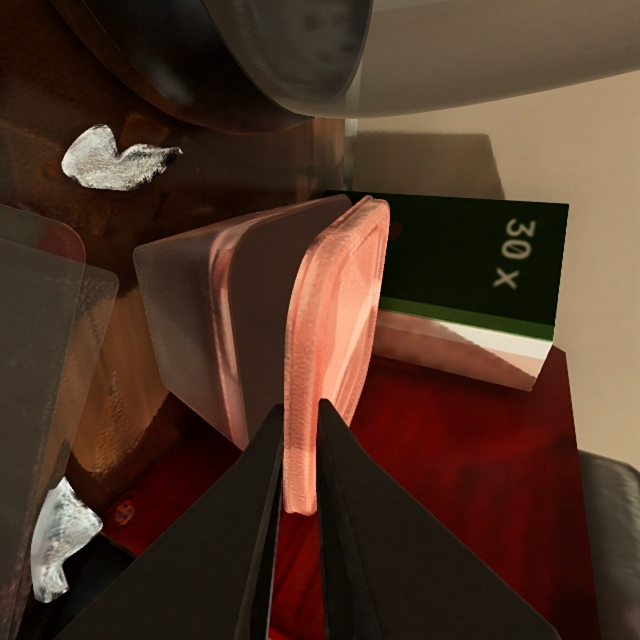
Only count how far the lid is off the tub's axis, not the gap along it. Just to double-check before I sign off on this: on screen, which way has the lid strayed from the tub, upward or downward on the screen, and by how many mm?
Downward, 6.7 mm
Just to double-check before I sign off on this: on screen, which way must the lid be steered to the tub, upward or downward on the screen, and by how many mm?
Upward, 6.7 mm
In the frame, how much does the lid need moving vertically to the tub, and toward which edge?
6.7 mm, toward the top edge
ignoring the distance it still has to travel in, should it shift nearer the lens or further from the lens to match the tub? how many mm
further from the lens, 4.4 mm
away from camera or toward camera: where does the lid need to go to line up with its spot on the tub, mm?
away from camera, 4.4 mm
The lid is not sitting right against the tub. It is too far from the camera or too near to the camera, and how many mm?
Too near to the camera, by 4.4 mm.
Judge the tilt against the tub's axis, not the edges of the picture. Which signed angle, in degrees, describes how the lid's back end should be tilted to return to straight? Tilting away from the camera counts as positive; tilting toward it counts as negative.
-10°
